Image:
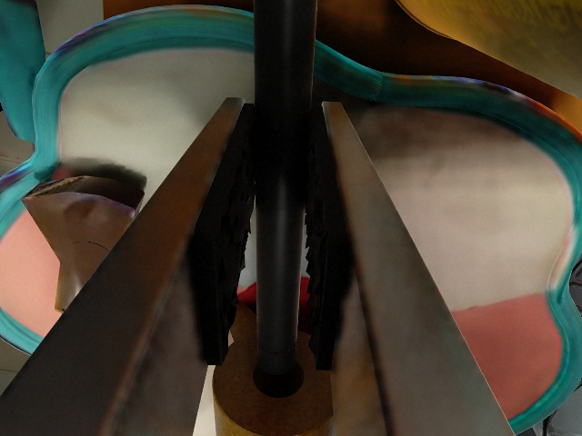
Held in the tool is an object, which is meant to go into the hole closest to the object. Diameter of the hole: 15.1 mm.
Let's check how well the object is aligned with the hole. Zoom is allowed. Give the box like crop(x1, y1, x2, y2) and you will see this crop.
crop(160, 230, 360, 430)
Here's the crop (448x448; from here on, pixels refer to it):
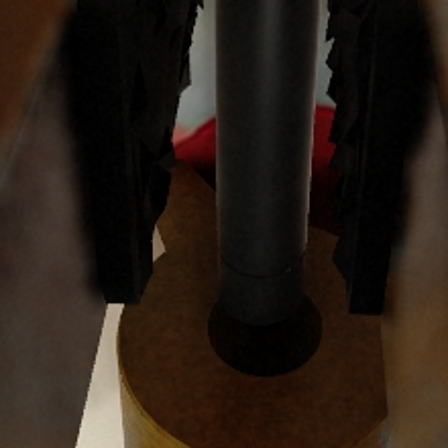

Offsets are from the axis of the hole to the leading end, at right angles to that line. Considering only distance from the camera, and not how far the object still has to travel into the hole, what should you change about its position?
Move it closer to the camera

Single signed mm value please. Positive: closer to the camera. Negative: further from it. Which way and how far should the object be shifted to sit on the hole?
4.6

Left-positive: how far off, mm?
0.8 mm

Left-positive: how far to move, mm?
-0.8 mm

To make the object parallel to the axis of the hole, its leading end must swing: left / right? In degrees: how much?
Left, 1°

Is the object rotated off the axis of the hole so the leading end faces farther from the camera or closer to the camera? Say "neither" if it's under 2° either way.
neither
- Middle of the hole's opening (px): [265, 325]
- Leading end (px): [260, 291]
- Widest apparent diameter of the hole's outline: 114 px
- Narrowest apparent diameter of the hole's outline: 96 px
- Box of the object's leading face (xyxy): [217, 257, 303, 328]
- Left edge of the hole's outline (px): [207, 323]
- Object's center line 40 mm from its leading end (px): [266, 57]
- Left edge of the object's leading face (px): [217, 290]
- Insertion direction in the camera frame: [-0.05, 0.85, 0.52]
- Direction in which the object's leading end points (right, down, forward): [-0.04, 0.84, 0.54]
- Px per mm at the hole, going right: 7.6
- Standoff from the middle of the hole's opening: 1.1 mm
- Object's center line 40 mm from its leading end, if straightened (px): [270, 52]
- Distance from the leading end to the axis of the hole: 4.7 mm
